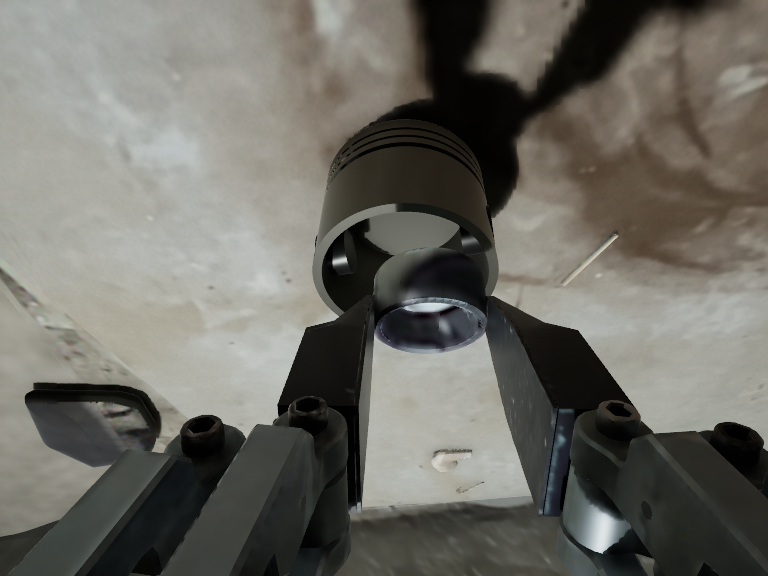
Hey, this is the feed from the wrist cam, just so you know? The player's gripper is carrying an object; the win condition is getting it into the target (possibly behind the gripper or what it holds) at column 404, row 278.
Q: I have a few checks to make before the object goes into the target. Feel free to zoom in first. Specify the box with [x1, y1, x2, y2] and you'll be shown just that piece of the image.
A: [220, 0, 640, 420]
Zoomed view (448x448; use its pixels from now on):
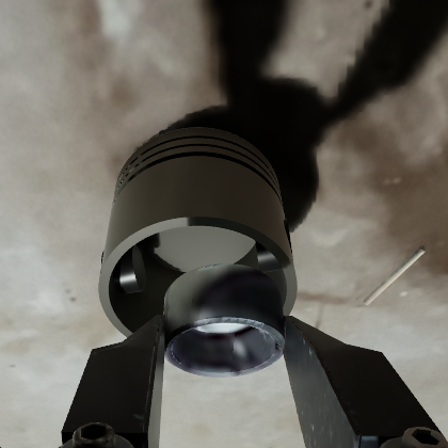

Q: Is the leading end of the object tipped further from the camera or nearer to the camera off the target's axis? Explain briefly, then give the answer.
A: Leading end at [222, 297]
10 mm back along its center line: [223, 331]
If it were straight, that would be at [224, 326]
The difference has a component of 5.2 px further from the camera
At about 2.72 px/mm, that's 5.2 / 2.72 = 1.9 mm
Its tail end leans asin(1.9 / 10) = 11° that way, so its leading end points nearer to the camera
So: nearer

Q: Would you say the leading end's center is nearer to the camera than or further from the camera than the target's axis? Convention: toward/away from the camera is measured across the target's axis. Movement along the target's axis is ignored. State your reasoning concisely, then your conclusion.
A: Leading end at [222, 297], target at [197, 296]
Gap along the axis ≈ 21.3 mm
Pushed straight in, it lands at [219, 244]
Its miss has a component of 51.5 px nearer to the camera
Scale that way ≈ 2.5 px/mm
Offset = 51.5 / 2.5 = 20.6 mm
So: nearer
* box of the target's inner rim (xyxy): [108, 225, 286, 353]
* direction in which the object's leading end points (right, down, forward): [0.01, -0.84, 0.54]
